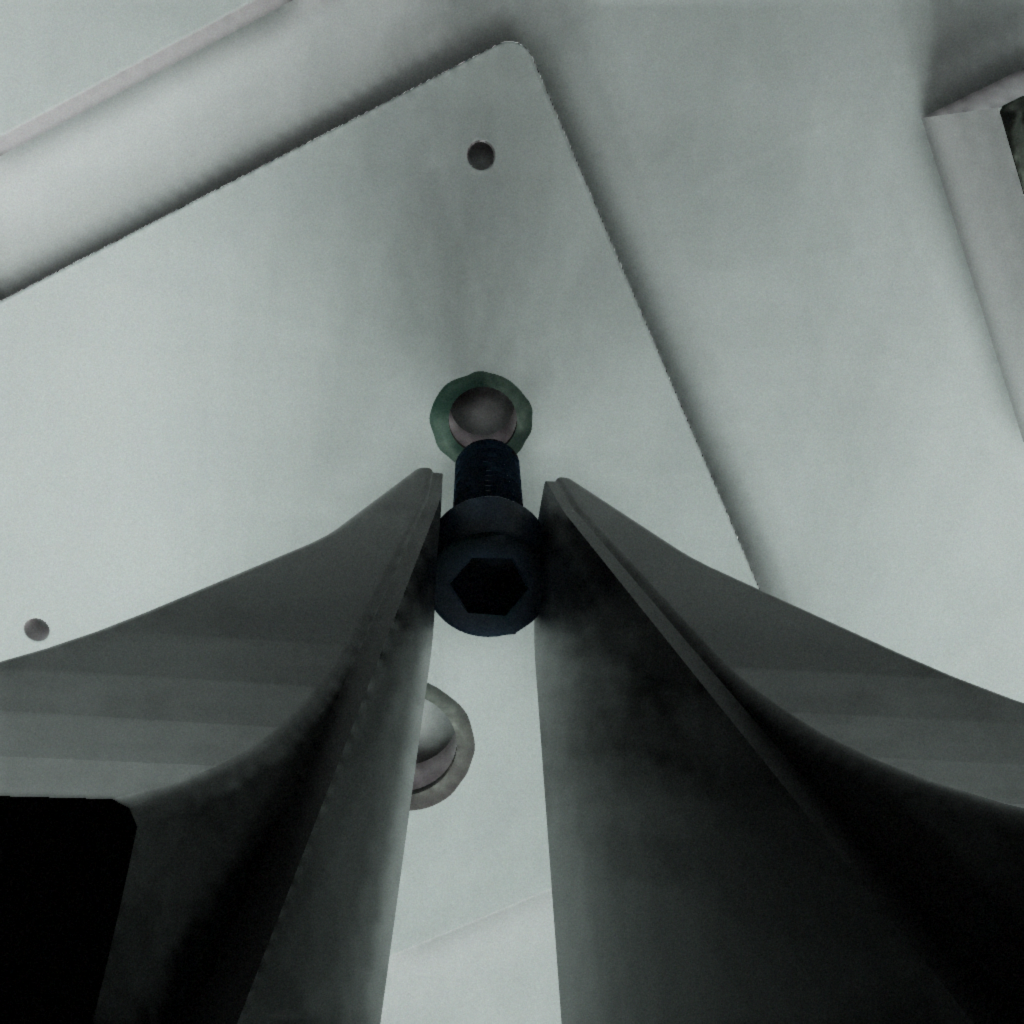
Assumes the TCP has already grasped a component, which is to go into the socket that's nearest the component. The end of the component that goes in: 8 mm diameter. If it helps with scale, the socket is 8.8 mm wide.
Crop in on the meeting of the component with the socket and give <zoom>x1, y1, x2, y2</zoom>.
<zoom>320, 310, 640, 630</zoom>
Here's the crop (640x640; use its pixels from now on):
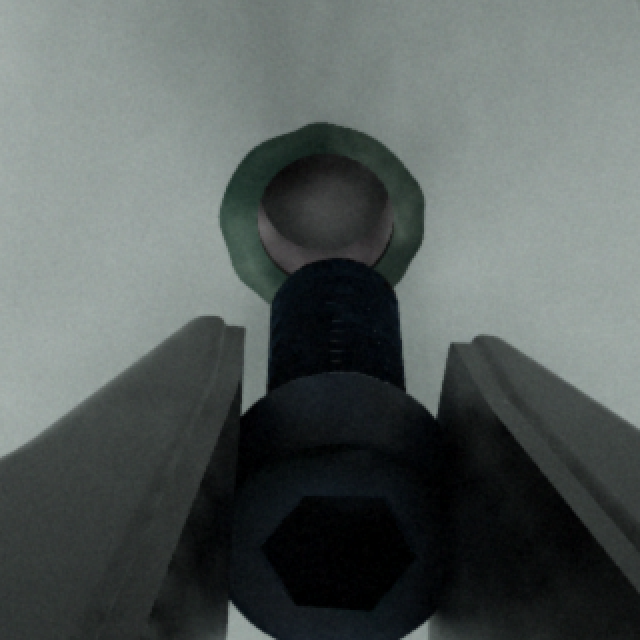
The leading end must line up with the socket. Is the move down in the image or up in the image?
Up
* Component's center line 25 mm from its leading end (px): (337, 520)
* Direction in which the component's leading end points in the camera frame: [-0.03, -0.46, 0.89]
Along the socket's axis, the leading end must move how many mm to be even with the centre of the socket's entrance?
Unclear when looking along the axis: roughly 0 to 14 mm. A look from the side would help.
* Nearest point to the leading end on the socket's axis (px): (327, 246)
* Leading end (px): (334, 314)
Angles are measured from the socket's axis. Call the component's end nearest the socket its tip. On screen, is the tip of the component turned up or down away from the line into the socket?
up
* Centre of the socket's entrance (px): (325, 221)
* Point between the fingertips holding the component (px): (328, 387)
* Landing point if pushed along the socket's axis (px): (332, 285)
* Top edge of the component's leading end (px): (334, 254)
